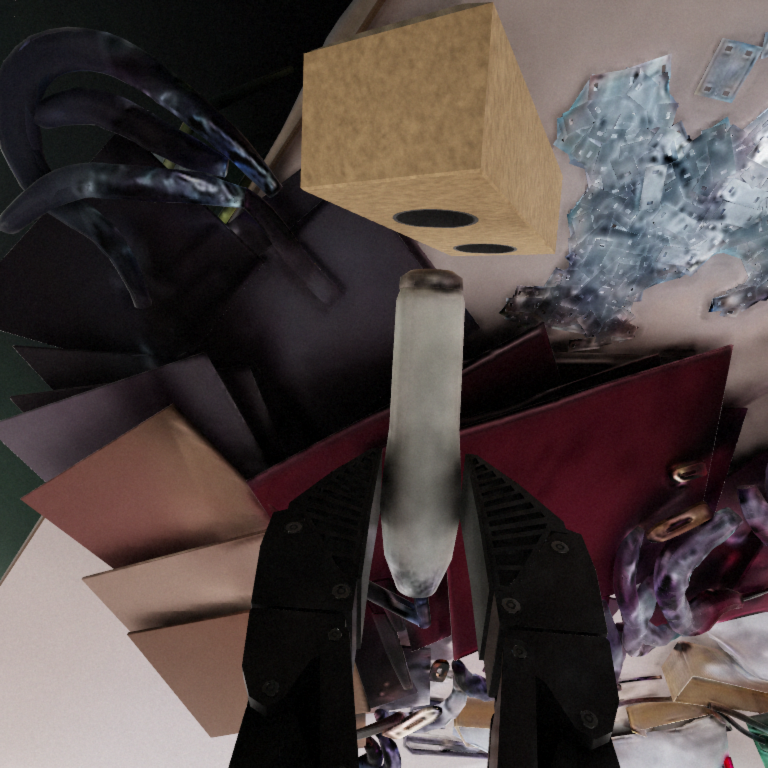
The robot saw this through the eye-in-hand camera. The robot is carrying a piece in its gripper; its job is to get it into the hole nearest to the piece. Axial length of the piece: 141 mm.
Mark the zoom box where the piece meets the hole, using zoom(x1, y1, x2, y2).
zoom(220, 110, 660, 550)
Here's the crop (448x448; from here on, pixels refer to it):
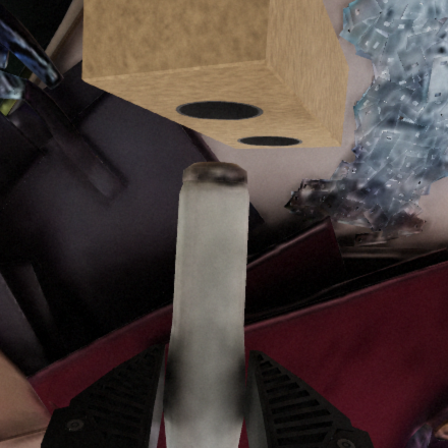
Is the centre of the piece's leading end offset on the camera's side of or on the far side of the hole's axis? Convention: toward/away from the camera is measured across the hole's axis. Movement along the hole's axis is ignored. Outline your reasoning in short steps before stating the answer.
Leading end at [215, 164], hole at [219, 111]
Gap along the axis ≈ 19.8 mm
Pushed straight in, it lands at [219, 107]
Its miss has a component of 4.2 px towards the camera
Scale that way ≈ 0.63 px/mm
Offset = 4.2 / 0.63 = 6.7 mm
So: camera's side
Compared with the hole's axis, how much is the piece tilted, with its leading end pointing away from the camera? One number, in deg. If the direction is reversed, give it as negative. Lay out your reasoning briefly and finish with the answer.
If it were straight, the piece would be seen about 84° from end-on
It's seen about 83° from end-on
Its tail end leans 84 - 83 = 1° towards the camera, so its leading end points away from the camera
So: +1
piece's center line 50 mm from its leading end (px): [208, 301]
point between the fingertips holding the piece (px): [205, 378]
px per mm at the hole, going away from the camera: 0.6
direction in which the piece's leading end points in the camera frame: [0.04, -0.99, -0.12]
